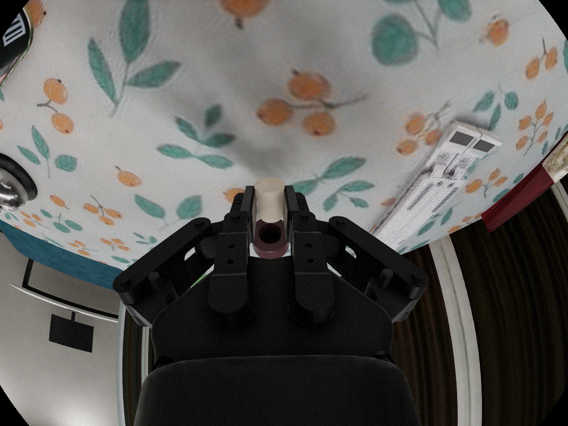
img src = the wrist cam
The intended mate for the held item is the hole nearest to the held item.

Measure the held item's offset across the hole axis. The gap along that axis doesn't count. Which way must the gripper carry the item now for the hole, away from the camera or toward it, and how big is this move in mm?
Away from the camera, 4.5 mm.

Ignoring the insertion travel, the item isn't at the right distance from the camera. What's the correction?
Move it farther from the camera.

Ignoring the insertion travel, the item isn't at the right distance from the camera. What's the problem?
It's too close to the camera.

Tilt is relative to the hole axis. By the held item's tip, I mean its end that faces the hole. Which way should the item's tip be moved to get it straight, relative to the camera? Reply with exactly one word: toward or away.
away

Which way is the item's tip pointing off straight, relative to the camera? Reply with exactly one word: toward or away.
toward

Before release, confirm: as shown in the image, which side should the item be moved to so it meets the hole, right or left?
Left

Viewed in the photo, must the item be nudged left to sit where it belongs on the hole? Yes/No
Yes
